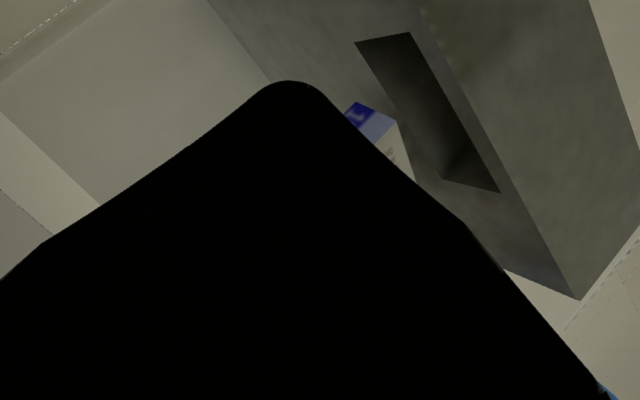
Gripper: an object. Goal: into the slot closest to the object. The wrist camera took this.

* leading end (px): [393, 159]
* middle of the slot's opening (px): [428, 118]
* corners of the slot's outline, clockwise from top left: [353, 42], [409, 31], [501, 193], [441, 179]
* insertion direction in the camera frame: [0.69, -0.70, 0.18]
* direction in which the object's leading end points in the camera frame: [0.69, -0.70, 0.18]
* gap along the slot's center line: 4 mm
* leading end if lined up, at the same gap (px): [413, 134]
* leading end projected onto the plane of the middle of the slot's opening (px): [406, 145]
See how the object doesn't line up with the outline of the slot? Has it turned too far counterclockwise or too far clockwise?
clockwise
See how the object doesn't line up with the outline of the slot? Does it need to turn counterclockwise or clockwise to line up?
counterclockwise
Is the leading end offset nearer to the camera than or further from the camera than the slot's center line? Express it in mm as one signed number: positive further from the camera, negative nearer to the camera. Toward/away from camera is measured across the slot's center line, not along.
16
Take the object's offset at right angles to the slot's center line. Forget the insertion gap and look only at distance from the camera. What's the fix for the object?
Move it toward the camera.
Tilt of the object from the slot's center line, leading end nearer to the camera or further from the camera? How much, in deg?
0 deg
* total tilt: 0 deg
